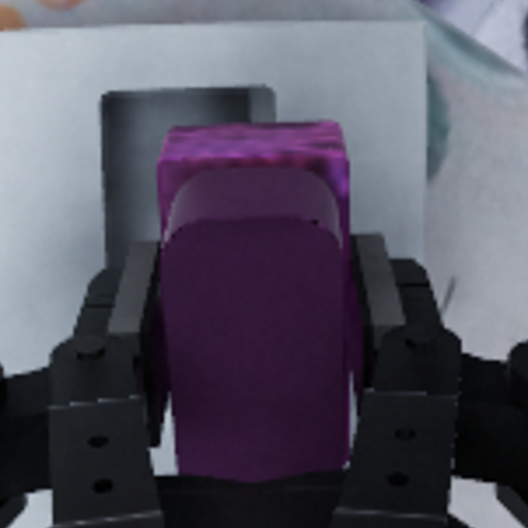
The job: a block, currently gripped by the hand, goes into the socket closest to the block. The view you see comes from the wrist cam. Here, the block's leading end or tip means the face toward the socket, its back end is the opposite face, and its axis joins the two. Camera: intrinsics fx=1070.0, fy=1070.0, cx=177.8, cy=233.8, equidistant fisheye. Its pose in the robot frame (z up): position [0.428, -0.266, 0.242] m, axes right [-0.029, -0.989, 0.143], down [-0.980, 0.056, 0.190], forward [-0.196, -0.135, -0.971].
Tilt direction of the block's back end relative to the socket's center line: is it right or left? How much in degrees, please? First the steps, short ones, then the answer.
Leading end at (260, 279)
30 mm back along its center line: (258, 356)
If it were straight, that would be at (299, 321)
The difference has a component of 38.6 px left
At about 5.79 px/mm, that's 38.6 / 5.79 = 6.7 mm
Its back end leans asin(6.7 / 30) = 13° that way, so its leading end points right
=> 13 deg left

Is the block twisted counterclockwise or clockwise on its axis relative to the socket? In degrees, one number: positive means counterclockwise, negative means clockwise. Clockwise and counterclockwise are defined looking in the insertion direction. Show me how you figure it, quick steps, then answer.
Across its leading end, its midline runs from (177, 282) to (344, 277)
Matched to the socket, that would run from (177, 278) to (344, 280)
So it's rolled about 3° counterclockwise
=> 3

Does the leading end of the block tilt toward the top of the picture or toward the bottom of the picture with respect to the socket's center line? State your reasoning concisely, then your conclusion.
Leading end at (260, 279)
30 mm back along its center line: (258, 356)
If it were straight, that would be at (299, 321)
The difference has a component of 35.7 px toward the bottom of the picture
At about 5.7 px/mm, that's 35.7 / 5.7 = 6.3 mm
Its back end leans asin(6.3 / 30) = 12° that way, so its leading end points toward the top of the picture
=> up

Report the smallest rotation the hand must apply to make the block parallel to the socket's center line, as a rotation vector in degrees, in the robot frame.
[13, 12, 0]

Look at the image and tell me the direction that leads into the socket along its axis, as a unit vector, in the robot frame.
[0.00, 0.00, -1.00]

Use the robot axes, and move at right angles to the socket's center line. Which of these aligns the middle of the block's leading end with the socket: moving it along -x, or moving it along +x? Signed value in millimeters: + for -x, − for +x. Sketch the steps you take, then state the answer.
Move right ≈ -11.8 mm, along [-0.03, -1.00, 0.00]
Move toward the bottom of the picture ≈ -3.5 mm, along [-1.00, 0.03, 0.00]
x: -11.8 × -0.03 + -3.5 × -1.0 = 3.9 mm
=> -3.9

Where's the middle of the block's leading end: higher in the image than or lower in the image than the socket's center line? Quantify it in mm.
3.5 mm lower

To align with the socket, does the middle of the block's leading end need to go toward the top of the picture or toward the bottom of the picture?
up
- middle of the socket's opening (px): (192, 253)
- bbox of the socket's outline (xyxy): [98, 84, 278, 414]
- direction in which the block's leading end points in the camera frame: [0.08, -0.39, 0.92]
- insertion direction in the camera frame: [-0.14, -0.19, 0.97]

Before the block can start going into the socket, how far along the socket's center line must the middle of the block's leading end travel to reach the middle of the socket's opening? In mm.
Can't tell exactly at this size: probably 4 to 26 mm. A closer look would settle it.
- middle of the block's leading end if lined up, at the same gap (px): (201, 264)
